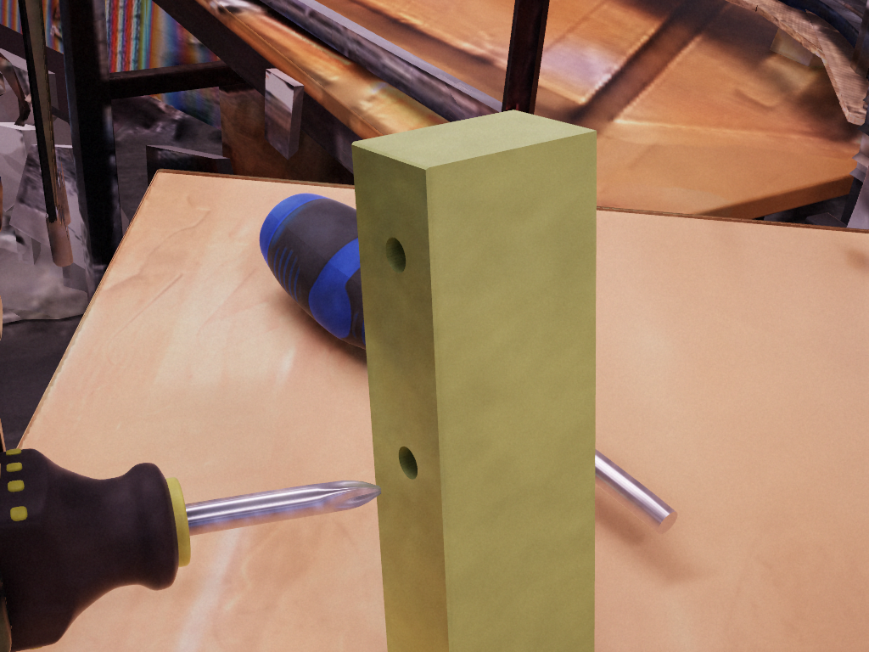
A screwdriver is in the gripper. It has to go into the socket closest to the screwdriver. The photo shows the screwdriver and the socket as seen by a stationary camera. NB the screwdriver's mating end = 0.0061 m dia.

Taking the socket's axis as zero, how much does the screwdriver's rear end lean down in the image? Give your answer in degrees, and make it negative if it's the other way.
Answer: -11
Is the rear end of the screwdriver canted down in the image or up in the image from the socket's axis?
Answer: up
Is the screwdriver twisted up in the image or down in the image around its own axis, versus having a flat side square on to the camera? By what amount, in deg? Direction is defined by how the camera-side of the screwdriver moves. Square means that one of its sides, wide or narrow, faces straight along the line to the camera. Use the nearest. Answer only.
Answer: 26° down
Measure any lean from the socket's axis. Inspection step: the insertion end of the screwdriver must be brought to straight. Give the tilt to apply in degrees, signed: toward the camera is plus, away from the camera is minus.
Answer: -11°
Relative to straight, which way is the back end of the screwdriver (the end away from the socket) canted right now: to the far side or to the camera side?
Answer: Far side
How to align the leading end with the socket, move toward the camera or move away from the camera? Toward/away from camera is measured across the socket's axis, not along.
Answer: toward
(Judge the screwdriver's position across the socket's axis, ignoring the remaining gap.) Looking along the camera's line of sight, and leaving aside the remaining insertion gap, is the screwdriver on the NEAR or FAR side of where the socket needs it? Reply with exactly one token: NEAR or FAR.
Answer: FAR
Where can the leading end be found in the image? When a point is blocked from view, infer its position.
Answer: (380, 489)
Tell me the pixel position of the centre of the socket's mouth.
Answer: (408, 463)
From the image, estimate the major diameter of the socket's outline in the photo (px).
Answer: 35
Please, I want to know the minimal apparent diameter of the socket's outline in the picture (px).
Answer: 16
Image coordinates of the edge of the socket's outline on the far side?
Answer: (400, 465)
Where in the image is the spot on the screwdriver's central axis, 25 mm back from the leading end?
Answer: (255, 509)
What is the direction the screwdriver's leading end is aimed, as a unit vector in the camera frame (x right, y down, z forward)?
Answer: [0.94, -0.11, 0.32]
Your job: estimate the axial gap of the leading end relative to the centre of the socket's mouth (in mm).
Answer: 6.1
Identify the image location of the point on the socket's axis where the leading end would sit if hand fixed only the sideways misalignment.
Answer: (381, 472)
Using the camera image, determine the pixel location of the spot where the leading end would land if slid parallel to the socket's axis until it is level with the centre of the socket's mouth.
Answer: (406, 480)
